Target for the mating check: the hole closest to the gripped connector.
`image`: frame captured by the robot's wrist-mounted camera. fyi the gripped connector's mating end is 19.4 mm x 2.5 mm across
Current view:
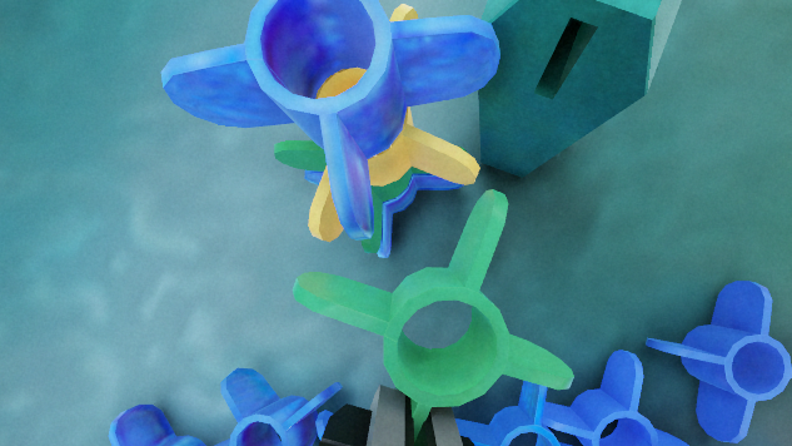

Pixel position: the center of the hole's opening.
(560, 65)
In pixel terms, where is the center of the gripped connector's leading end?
(495, 192)
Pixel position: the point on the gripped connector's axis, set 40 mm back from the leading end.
(419, 381)
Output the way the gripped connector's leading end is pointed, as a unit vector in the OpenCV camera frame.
[0.36, -0.92, -0.12]
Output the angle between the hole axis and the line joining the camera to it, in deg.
54°
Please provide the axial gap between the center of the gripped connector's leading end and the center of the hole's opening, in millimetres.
27.9 mm
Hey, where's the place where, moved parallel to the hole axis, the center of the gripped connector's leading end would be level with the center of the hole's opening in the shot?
(547, 53)
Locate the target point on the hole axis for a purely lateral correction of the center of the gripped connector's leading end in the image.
(509, 201)
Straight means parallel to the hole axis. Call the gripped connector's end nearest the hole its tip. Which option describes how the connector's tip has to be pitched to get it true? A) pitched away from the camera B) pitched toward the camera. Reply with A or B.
A
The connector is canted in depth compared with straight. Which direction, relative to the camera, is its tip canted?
Toward the camera
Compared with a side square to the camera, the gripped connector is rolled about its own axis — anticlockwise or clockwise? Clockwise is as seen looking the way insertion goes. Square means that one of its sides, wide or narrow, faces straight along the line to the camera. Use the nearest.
Clockwise
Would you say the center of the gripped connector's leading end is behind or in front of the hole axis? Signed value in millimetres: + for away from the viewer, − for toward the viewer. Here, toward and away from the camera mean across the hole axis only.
-2.2
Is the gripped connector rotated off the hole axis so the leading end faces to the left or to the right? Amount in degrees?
Right, 2°
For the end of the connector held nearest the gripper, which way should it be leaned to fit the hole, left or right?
right
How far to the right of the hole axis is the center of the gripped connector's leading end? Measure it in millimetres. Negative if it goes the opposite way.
-3.2
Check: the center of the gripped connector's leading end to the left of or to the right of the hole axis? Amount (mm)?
Left, 3.2 mm
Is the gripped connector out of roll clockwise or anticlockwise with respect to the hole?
Clockwise
